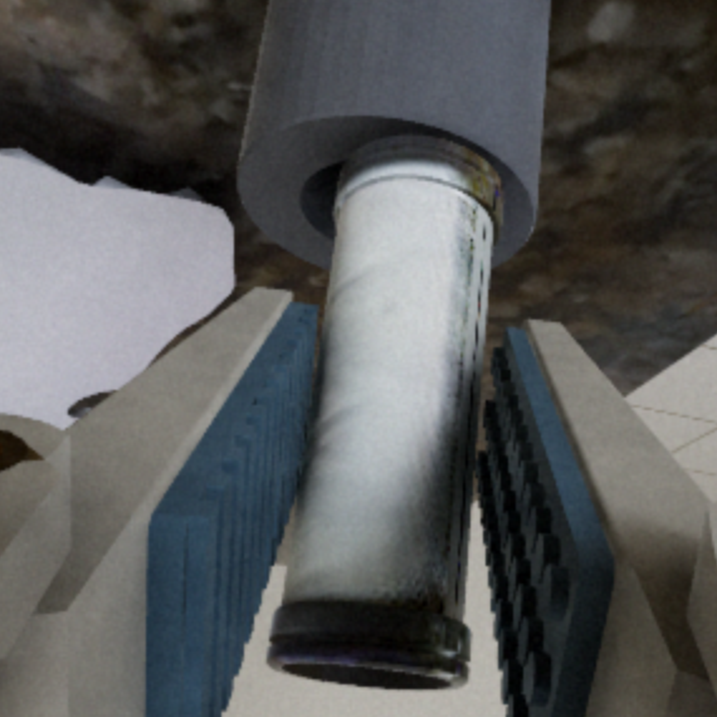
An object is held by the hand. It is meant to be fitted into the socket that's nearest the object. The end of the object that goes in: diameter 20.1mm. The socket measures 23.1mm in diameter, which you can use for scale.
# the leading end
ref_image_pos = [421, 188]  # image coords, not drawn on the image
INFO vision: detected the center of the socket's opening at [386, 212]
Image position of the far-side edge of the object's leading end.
[414, 235]
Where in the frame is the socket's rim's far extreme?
[382, 256]
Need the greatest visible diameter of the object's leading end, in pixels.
165
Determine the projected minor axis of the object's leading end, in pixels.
102
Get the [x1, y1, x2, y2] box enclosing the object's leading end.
[339, 131, 504, 235]
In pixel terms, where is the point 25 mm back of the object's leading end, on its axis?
[401, 372]
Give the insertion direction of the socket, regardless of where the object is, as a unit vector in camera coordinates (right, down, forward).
[0.09, -0.94, 0.32]
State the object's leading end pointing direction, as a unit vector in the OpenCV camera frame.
[0.08, -0.93, 0.37]
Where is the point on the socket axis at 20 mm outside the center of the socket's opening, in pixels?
[369, 349]
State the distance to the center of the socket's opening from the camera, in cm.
12.7 cm
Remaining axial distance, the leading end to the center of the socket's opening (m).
0.0024 m
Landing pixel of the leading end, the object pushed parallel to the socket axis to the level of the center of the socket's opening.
[423, 171]
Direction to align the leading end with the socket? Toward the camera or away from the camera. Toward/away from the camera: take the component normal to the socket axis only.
away
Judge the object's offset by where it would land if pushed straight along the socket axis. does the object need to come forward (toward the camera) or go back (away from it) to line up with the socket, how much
back, 10.3 mm
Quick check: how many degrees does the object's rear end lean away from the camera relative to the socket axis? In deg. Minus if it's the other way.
-3
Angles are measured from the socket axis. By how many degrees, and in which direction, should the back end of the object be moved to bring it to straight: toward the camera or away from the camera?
3°, away from the camera
